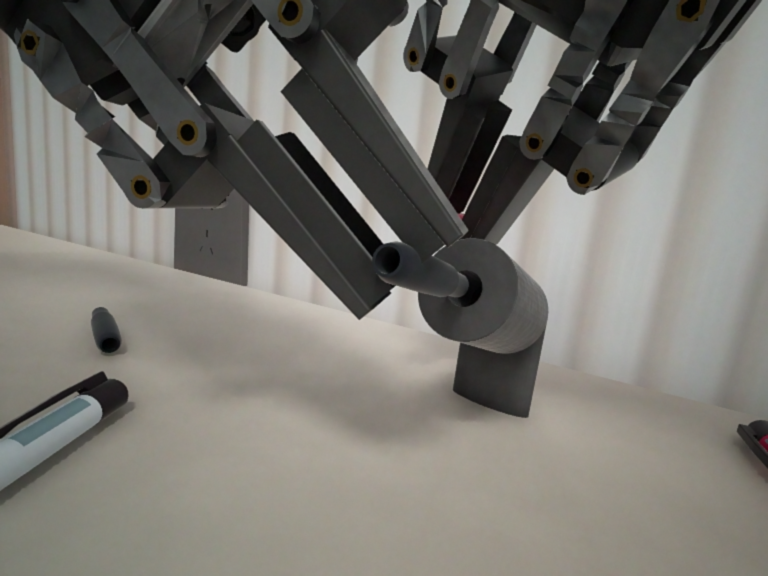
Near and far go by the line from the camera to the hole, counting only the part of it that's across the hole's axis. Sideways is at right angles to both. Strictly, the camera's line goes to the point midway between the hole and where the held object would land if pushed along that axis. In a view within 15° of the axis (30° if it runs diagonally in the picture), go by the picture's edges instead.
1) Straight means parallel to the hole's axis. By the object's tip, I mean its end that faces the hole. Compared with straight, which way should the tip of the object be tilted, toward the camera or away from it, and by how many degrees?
Toward the camera, 6°
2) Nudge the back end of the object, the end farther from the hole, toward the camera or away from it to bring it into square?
Away from it
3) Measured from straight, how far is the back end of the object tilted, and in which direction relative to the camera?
6°, toward the camera
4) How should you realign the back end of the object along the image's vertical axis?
Tilt it up
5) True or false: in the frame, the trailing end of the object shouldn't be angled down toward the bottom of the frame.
True
